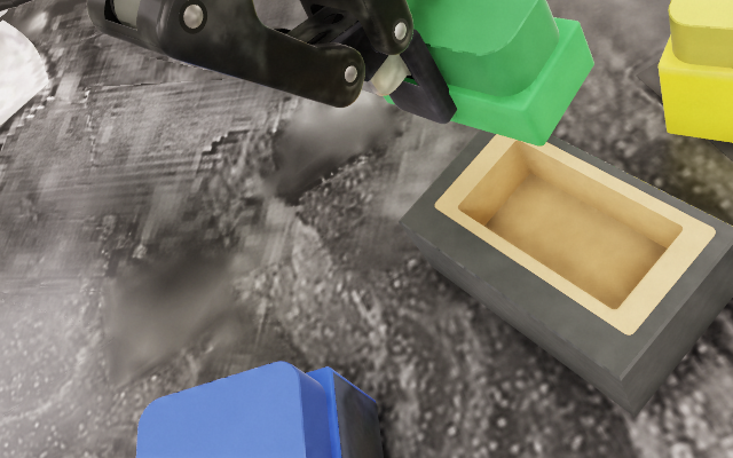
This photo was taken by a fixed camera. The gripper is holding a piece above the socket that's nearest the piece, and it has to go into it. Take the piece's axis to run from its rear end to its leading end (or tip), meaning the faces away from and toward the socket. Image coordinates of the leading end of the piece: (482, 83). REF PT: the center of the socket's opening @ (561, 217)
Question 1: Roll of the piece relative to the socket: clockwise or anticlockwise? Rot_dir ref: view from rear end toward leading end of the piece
anticlockwise
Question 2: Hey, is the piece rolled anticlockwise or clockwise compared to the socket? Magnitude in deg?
anticlockwise, 9°
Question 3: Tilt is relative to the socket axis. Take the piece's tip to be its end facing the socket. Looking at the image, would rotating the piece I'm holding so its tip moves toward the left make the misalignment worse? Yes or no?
No
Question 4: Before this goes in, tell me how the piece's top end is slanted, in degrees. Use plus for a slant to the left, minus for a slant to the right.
+4°
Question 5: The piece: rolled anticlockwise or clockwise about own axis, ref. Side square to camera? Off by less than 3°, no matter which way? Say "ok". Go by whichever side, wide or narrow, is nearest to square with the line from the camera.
anticlockwise
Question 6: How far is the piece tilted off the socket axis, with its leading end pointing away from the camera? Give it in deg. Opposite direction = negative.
-2
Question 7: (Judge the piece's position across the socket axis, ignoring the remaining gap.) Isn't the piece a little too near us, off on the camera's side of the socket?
No
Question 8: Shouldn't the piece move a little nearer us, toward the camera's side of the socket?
Yes
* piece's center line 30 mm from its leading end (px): (445, 18)
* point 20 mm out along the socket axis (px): (548, 183)
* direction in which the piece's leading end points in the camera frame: [0.47, 0.47, 0.75]
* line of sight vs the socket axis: 31°
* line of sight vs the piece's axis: 45°
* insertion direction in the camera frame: [0.40, 0.47, 0.78]
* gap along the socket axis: 27.4 mm
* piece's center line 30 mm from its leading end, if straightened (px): (454, 17)
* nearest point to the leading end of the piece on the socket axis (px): (543, 169)
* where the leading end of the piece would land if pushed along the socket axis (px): (504, 133)
